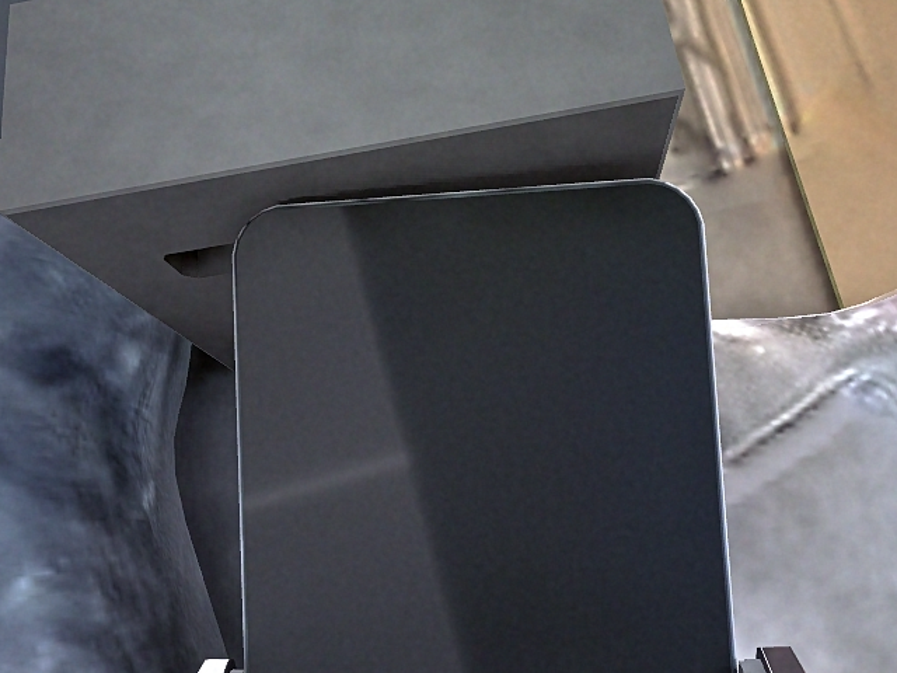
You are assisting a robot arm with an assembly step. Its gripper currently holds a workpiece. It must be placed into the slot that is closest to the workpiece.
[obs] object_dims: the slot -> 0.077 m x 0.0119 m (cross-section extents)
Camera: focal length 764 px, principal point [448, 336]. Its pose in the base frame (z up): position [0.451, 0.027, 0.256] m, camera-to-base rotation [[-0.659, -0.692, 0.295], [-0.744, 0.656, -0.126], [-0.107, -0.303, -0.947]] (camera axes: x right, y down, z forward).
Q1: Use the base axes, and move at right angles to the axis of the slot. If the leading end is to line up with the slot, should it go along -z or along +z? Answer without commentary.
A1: -z
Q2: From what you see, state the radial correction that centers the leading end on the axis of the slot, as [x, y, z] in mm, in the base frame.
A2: [9.7, 14.2, -16.1]
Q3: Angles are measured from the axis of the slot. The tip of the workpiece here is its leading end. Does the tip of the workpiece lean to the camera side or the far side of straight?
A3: It leans to the camera side, by 14°.
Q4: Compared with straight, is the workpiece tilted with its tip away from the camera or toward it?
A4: It's tilted with its tip toward the camera.
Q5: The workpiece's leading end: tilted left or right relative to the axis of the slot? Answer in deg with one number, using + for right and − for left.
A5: 4
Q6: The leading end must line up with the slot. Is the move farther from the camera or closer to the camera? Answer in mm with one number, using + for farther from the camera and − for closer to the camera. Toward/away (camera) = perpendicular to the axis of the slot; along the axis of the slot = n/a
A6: 18
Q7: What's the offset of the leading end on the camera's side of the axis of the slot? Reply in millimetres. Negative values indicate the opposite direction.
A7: 18
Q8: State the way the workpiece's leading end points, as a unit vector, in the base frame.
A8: [0.74, -0.63, 0.24]
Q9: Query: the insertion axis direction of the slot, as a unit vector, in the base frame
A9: [0.83, -0.56, 0.00]
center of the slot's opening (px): [373, 234]
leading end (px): [460, 196]
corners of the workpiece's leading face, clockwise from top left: [251, 204], [676, 173], [665, 188], [269, 217]
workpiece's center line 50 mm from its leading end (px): [476, 509]
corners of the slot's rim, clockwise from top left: [159, 255], [583, 183], [580, 214], [188, 280]
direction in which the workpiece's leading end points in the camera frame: [-0.05, -1.00, 0.07]
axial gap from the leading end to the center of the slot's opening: 4 mm
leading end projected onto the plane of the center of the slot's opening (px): [457, 175]
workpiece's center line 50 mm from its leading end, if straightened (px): [506, 509]
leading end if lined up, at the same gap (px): [375, 254]
